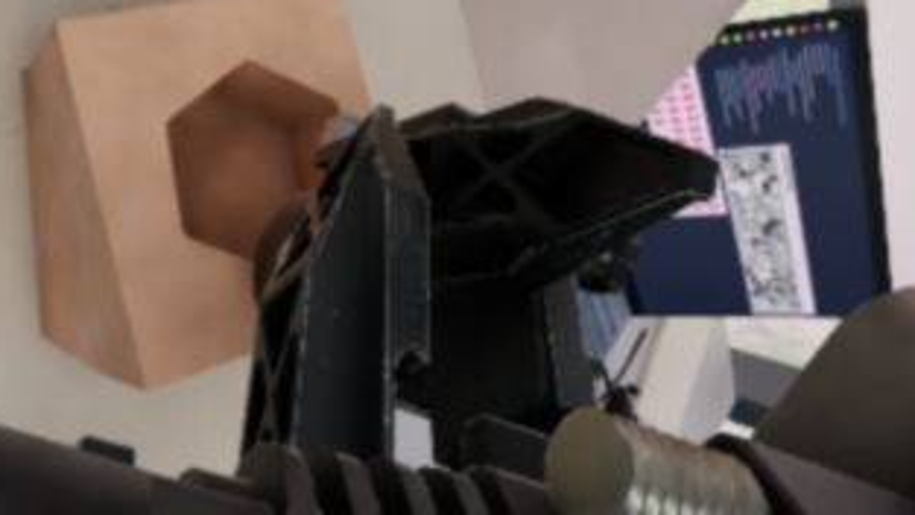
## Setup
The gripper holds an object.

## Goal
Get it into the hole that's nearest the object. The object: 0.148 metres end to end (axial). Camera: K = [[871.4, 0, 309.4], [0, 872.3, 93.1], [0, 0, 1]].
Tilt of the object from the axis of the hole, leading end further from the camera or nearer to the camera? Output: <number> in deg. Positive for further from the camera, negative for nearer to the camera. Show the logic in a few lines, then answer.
Leading end at [331, 276]
50 mm back along its center line: [428, 268]
If it were straight, that would be at [428, 272]
The difference has a component of 0.4 px further from the camera
At about 3.71 px/mm, that's 0.4 / 3.71 = 0.1 mm
Its tail end leans asin(0.1 / 50) = 0° that way
=> 0
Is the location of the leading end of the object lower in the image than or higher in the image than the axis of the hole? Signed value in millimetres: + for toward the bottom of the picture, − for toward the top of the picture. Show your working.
Leading end at [331, 276], hole at [265, 164]
Gap along the axis ≈ 2.8 mm
Pushed straight in, it lands at [327, 276]
Its miss has a component of 121.3 px toward the bottom of the picture
Scale that way ≈ 3.58 px/mm
Offset = 121.3 / 3.58 = 33.9 mm
=> 33.9
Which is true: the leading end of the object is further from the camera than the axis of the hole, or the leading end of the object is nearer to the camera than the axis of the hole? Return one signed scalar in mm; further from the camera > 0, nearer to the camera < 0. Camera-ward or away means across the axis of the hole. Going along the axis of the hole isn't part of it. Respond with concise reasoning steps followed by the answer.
Leading end at [331, 276], hole at [265, 164]
Gap along the axis ≈ 2.8 mm
Pushed straight in, it lands at [327, 276]
Its miss has a component of 41.7 px further from the camera
Scale that way ≈ 3.23 px/mm
Offset = 41.7 / 3.23 = 12.9 mm
=> 12.9
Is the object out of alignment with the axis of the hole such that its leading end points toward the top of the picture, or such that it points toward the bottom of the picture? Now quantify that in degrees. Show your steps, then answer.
Leading end at [331, 276]
50 mm back along its center line: [428, 268]
If it were straight, that would be at [428, 272]
The difference has a component of 3.2 px toward the top of the picture
At about 4.46 px/mm, that's 3.2 / 4.46 = 0.7 mm
Its tail end leans asin(0.7 / 50) = 1° that way, so its leading end points toward the bottom of the picture
=> down, 1°
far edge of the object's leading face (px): [404, 260]
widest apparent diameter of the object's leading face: 178 px
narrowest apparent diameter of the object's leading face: 155 px
